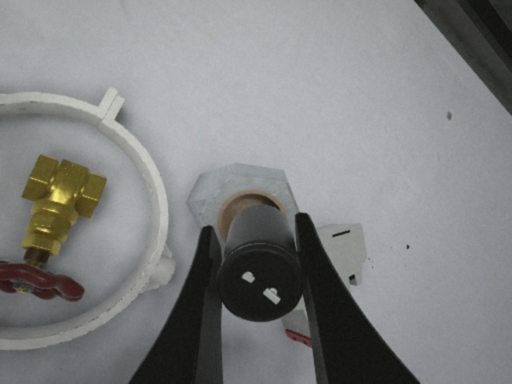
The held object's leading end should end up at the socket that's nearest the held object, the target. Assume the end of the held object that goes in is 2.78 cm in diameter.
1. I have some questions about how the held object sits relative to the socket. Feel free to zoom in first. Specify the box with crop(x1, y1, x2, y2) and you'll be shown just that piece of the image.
crop(160, 140, 340, 320)
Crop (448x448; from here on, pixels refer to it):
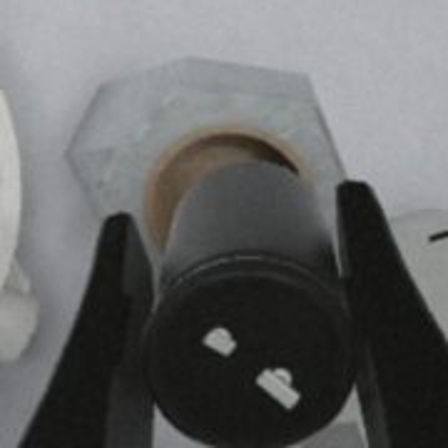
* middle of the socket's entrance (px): (229, 206)
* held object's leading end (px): (250, 231)
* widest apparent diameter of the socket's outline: 155 px
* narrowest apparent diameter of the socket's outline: 143 px
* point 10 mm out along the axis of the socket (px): (228, 227)
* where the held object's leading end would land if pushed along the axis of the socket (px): (251, 192)
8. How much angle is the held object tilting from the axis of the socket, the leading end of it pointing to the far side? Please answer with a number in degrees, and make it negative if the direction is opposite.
+1
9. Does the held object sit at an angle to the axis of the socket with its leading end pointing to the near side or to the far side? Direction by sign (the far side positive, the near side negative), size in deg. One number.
+1
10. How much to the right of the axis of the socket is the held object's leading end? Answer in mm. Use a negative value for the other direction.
+4.1
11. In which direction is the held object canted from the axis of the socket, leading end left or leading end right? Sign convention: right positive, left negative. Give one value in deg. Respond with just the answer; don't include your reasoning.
0
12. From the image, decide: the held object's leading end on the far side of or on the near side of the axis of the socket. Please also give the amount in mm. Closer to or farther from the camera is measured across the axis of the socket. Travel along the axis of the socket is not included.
near side, 3.2 mm
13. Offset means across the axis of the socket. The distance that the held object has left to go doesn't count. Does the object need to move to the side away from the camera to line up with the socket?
Yes
